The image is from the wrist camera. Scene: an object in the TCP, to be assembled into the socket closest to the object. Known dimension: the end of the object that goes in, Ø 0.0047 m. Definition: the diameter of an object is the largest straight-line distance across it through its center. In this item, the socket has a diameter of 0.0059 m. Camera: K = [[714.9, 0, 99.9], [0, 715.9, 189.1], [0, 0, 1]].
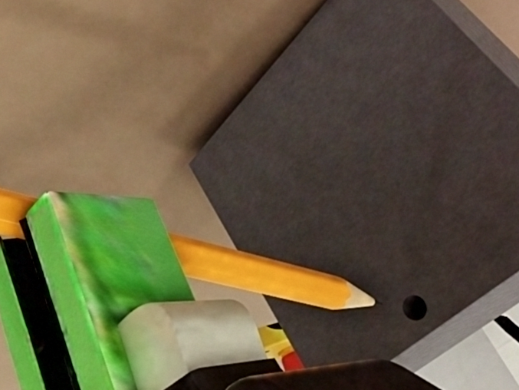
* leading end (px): (382, 304)
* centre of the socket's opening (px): (414, 307)
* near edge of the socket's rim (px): (426, 307)
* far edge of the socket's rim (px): (402, 308)
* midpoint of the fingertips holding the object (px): (66, 223)
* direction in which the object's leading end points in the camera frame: [0.84, 0.24, 0.49]
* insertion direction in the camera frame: [0.79, 0.06, 0.61]
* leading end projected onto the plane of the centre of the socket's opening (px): (399, 303)
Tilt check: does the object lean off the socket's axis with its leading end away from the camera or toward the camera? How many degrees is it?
toward, 5 degrees
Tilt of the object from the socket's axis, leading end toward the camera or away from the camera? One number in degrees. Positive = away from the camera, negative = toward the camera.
-5
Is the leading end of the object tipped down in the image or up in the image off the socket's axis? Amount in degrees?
down, 11 degrees
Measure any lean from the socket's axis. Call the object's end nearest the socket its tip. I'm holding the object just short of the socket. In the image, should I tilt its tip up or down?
Up
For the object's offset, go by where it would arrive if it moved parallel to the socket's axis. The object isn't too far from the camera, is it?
Yes, it is.
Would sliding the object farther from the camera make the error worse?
Yes
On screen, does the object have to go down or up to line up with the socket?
Down
